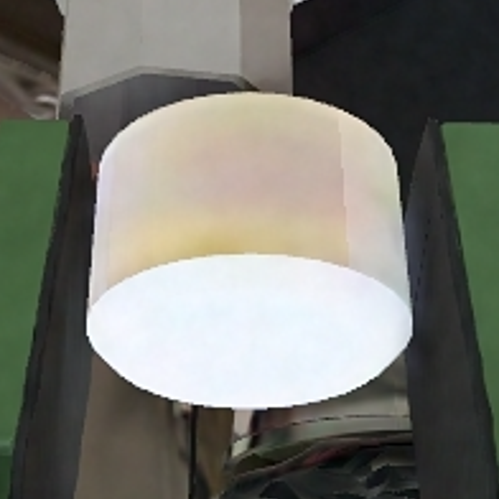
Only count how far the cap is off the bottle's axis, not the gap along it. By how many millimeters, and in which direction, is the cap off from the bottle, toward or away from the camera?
1.2 mm away from the camera
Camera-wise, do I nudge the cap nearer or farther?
nearer
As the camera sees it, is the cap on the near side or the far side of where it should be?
the far side
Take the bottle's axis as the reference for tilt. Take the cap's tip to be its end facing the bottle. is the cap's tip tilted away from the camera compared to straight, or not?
yes
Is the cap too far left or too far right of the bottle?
right
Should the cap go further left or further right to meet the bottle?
left
